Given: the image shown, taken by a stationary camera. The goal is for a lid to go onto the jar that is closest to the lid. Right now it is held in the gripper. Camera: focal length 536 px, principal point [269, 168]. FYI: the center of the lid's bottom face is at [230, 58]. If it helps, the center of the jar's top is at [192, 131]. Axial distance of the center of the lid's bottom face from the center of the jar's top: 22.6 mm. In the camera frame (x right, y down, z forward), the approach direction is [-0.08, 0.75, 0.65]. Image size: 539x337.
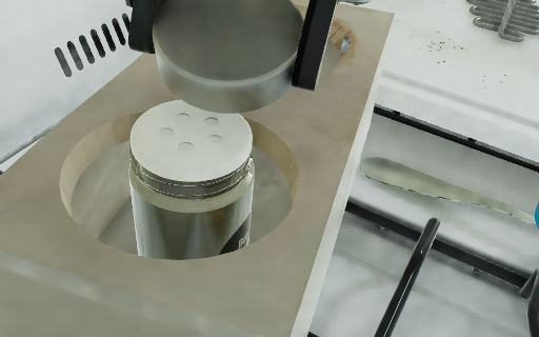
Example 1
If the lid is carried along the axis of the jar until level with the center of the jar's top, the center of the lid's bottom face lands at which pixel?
[228, 117]
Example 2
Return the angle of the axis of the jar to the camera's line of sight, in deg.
53°
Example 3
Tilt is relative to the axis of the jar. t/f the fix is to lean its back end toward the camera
false
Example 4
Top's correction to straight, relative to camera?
16° away from the camera.
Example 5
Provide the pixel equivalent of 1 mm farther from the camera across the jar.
1.9
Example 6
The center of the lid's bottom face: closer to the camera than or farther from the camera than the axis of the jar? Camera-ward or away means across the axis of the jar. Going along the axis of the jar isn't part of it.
Farther
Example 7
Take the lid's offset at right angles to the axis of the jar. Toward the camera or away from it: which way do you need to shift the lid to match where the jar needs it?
Toward
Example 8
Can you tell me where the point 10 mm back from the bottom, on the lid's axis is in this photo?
[229, 34]
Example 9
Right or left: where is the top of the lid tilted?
left
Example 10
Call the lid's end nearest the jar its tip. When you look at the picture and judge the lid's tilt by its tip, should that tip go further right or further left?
The tip should go further left.
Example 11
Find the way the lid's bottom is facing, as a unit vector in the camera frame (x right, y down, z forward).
[-0.03, 0.54, 0.84]
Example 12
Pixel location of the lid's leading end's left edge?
[158, 59]
